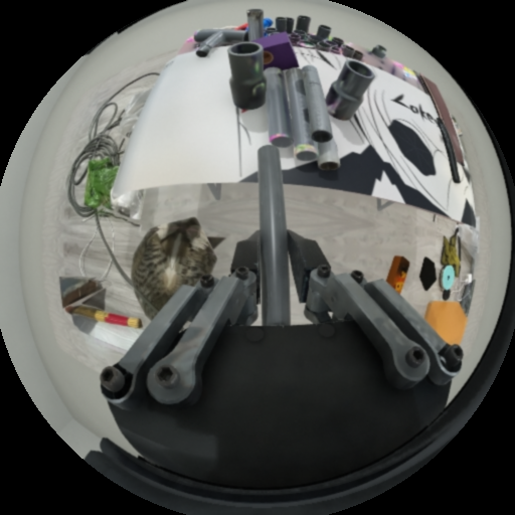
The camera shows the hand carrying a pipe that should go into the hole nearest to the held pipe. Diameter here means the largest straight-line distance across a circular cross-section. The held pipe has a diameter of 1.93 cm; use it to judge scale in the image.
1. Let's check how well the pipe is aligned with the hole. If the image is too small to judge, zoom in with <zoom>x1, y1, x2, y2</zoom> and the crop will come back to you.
<zoom>80, 0, 350, 270</zoom>
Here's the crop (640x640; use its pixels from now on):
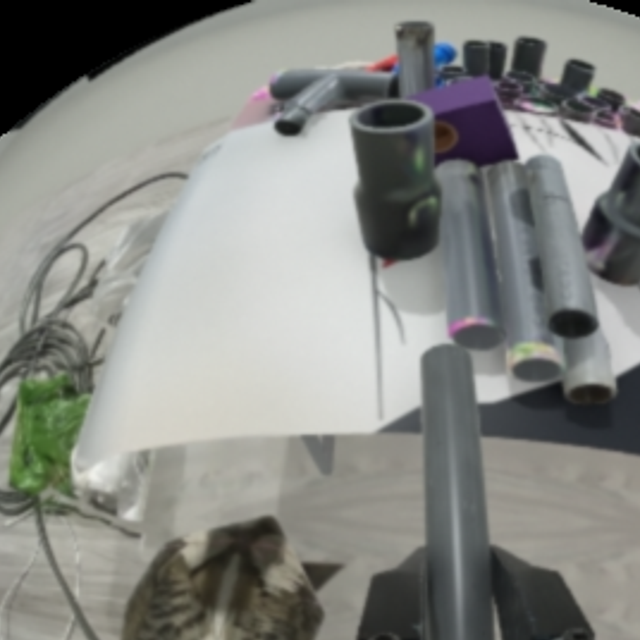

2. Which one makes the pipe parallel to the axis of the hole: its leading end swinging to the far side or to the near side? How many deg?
14 degrees to the near side

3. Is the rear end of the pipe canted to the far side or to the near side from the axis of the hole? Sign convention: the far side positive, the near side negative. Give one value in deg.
-14
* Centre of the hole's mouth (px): (434, 137)
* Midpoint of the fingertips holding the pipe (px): (457, 553)
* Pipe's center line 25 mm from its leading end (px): (449, 412)
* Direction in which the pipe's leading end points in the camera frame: [-0.02, -0.98, 0.19]

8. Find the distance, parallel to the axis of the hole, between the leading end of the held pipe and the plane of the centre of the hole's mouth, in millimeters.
Unclear at this size: about 136 to 165 mm. A closer look would settle it.
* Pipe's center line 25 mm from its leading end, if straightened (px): (447, 420)
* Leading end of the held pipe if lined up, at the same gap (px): (445, 359)
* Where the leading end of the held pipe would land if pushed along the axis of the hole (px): (435, 138)
